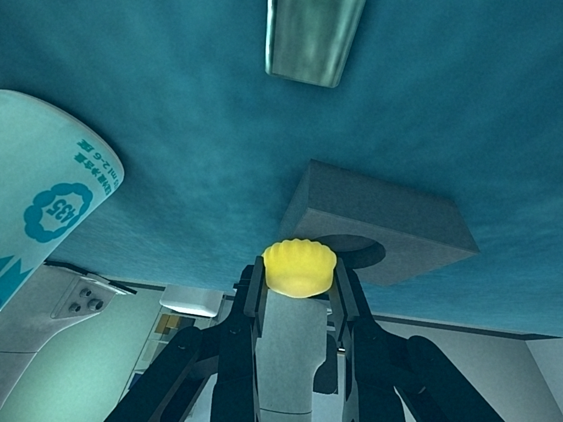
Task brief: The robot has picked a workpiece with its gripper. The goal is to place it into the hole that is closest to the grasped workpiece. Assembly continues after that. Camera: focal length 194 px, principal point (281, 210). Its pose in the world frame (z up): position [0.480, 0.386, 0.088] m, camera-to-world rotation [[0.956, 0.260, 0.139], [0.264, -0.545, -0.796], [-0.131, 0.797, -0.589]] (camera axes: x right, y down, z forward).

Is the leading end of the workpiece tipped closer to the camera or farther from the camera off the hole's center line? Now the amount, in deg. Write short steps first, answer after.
If it were straight, the workpiece would be seen about 67° from end-on
It's seen about 61° from end-on
Its tail end leans 67 - 61 = 6° closer to the camera, so its leading end points farther from the camera
So: farther, 6°
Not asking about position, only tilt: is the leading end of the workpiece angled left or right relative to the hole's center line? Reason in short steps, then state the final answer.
Leading end at (298, 257)
20 mm back along its center line: (298, 289)
If it were straight, that would be at (295, 289)
The difference has a component of 3.4 px right
At about 1.76 px/mm, that's 3.4 / 1.76 = 1.9 mm
Its tail end leans asin(1.9 / 20) = 5° that way, so its leading end points left
So: left
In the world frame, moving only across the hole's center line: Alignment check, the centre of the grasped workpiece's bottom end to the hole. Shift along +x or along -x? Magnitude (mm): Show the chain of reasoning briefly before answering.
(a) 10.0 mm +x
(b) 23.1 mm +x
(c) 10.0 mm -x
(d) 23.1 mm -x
Move right ≈ 26.1 mm, along [0.91, 0.41, 0.00]
Move farther from the camera ≈ -1.5 mm, along [0.41, -0.91, 0.00]
x: 26.1 × 0.91 + -1.5 × 0.41 = 23.1 mm
So: b
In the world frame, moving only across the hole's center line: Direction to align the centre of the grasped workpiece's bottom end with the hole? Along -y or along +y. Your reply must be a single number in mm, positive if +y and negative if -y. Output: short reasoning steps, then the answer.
Move right ≈ 26.1 mm, along [0.91, 0.41, 0.00]
Move farther from the camera ≈ -1.5 mm, along [0.41, -0.91, 0.00]
y: 26.1 × 0.41 + -1.5 × -0.91 = 12.1 mm
So: +12.1
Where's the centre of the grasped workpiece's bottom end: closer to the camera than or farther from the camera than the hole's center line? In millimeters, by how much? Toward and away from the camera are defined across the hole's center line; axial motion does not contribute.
farther, 1.5 mm
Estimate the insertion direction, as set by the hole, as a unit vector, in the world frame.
[0.00, 0.00, -1.00]
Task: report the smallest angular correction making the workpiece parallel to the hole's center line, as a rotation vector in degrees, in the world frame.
[7, -3, 0]
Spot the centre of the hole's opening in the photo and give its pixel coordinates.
(341, 254)
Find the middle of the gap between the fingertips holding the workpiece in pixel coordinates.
(298, 274)
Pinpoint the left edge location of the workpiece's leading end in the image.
(263, 258)
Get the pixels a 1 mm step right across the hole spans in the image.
1.7
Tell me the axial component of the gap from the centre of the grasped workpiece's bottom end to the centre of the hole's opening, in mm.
2.7 mm
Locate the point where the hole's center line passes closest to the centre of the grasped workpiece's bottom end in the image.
(341, 258)
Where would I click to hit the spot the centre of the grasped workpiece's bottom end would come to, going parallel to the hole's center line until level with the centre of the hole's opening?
(298, 253)
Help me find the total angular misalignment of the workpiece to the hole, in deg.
7°
